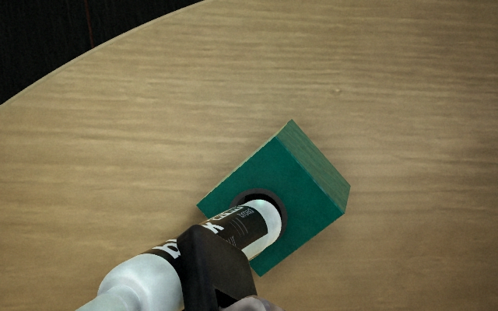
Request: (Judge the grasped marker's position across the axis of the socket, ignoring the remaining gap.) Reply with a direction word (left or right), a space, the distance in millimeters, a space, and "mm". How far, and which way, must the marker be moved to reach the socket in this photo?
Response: left 2.9 mm

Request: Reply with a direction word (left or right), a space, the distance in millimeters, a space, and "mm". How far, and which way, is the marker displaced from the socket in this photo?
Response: right 2.9 mm

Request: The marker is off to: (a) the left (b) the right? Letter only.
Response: b

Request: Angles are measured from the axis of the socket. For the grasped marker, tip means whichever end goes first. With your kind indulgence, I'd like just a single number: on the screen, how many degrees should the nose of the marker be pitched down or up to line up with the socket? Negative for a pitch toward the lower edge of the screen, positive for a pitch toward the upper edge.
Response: +9°

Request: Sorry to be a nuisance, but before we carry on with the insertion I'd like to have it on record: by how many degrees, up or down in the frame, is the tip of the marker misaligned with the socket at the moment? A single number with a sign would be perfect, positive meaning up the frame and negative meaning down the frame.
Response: -9°

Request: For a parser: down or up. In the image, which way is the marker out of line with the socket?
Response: up

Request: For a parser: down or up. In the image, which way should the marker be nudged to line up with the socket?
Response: down

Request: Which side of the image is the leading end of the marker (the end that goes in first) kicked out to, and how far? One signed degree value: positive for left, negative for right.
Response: -6°

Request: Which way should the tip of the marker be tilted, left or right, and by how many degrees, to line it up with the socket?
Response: Left, 6 degrees
